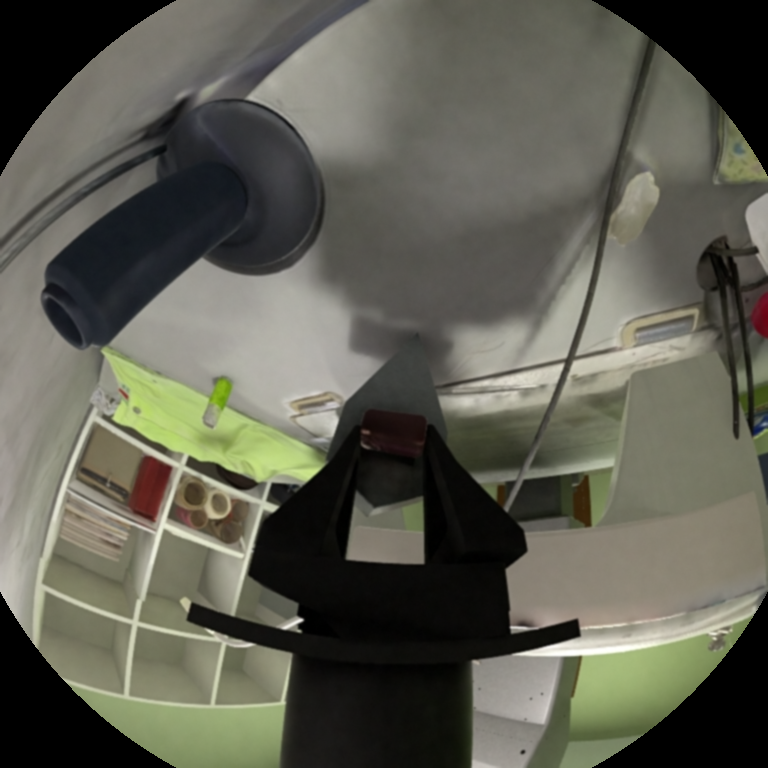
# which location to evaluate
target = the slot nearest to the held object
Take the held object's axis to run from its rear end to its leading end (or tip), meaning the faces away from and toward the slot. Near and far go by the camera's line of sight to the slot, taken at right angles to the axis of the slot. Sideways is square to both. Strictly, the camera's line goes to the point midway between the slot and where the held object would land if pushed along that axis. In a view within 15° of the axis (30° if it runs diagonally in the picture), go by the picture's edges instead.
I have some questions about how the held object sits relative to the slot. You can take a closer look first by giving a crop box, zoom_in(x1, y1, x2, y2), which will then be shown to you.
zoom_in(340, 390, 470, 520)
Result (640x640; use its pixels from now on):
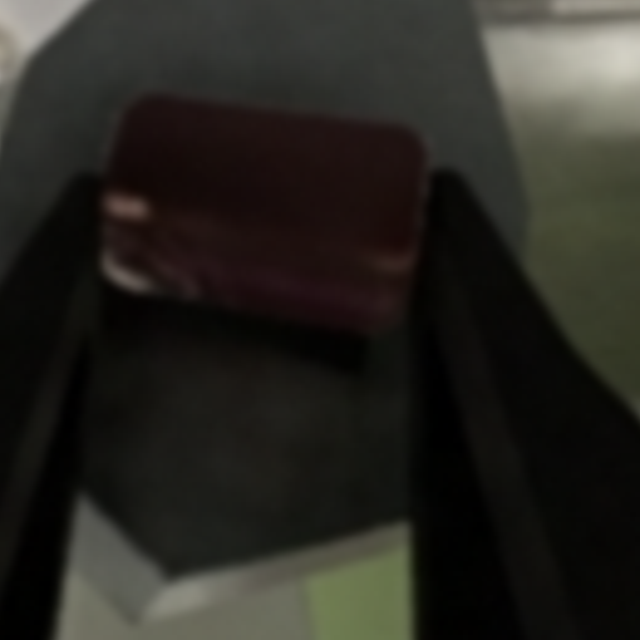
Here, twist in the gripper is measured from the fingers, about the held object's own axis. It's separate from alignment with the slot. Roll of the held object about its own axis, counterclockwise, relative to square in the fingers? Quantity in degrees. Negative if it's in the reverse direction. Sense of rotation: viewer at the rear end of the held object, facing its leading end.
-9
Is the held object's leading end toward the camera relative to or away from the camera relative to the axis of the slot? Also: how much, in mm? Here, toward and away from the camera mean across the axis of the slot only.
0 mm
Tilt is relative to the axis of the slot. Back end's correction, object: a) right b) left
a
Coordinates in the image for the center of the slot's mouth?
(249, 273)
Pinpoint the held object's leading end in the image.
(260, 255)
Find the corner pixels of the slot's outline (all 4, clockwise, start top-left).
(119, 165), (409, 249), (383, 382), (79, 296)
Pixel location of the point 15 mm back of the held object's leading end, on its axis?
(248, 197)
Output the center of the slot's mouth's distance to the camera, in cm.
16.4 cm
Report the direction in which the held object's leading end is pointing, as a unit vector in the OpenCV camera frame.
[0.11, 0.55, 0.83]
